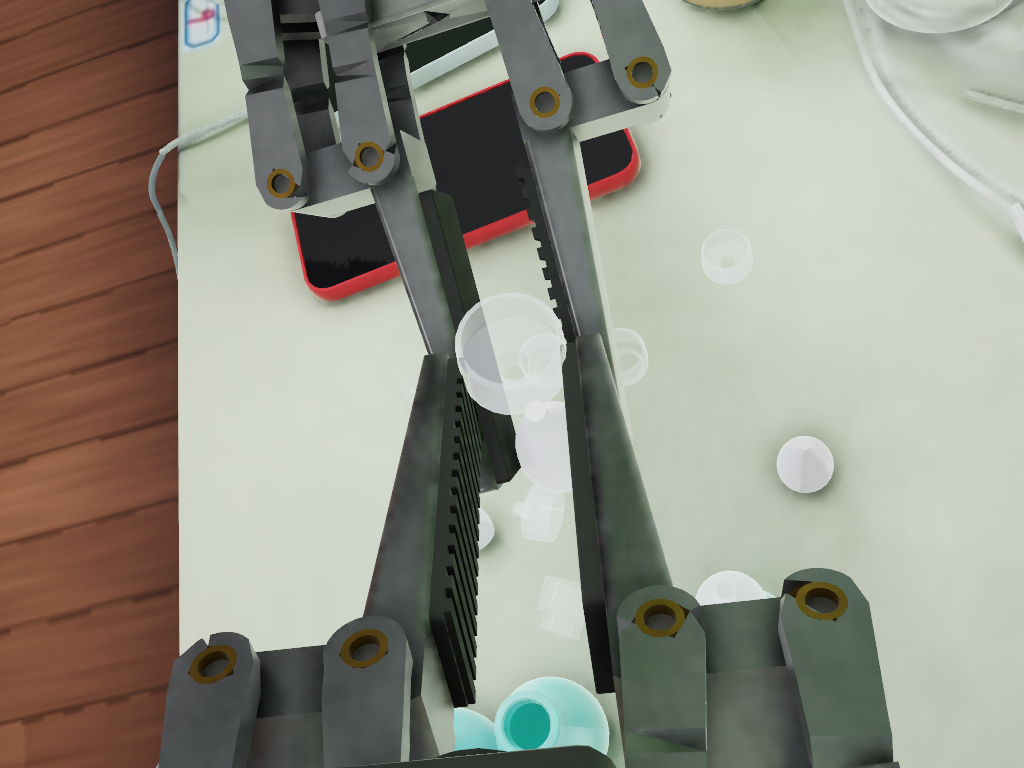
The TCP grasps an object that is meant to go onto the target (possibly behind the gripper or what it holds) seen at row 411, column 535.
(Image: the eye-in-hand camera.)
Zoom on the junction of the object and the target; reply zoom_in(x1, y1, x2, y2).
zoom_in(440, 340, 560, 460)
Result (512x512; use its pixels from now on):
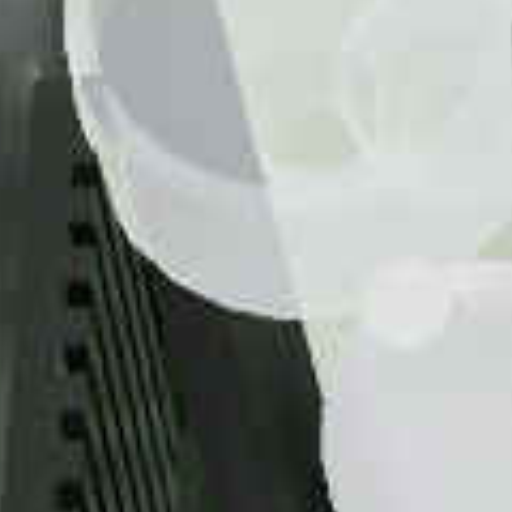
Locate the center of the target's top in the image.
(406, 303)
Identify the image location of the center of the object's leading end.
(326, 163)
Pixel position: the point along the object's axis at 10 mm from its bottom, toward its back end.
(308, 69)
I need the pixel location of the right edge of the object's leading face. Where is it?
(387, 161)
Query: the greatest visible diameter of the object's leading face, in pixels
121 px
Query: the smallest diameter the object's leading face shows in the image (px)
109 px
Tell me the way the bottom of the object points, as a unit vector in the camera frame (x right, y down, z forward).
[0.08, 0.39, 0.91]
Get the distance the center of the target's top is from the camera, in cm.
20.7 cm
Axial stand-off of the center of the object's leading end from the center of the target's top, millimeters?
17.4 mm
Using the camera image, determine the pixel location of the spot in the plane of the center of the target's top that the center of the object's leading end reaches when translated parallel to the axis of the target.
(420, 304)
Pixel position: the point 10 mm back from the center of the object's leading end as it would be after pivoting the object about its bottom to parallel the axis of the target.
(266, 71)
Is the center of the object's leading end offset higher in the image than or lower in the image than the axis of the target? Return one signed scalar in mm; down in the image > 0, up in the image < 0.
0.1
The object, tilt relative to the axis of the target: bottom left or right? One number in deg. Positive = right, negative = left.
-10
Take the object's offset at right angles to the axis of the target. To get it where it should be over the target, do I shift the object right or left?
left
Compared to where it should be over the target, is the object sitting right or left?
right
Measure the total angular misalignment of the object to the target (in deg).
10 deg
